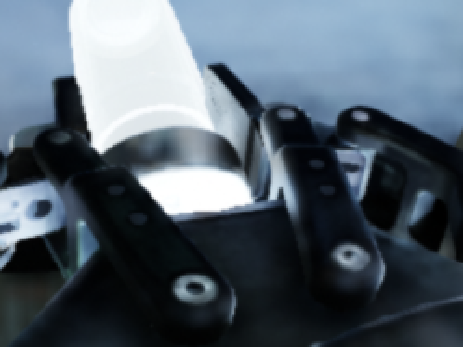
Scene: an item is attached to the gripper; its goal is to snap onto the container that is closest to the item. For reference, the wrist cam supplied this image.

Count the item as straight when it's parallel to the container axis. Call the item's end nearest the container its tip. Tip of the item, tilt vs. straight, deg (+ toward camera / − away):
6°

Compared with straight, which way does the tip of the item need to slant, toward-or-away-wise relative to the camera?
Away from the camera

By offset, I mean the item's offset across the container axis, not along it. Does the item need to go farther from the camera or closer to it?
Farther from the camera, by 6.5 mm.

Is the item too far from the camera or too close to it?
Too close to the camera, by 6.5 mm.
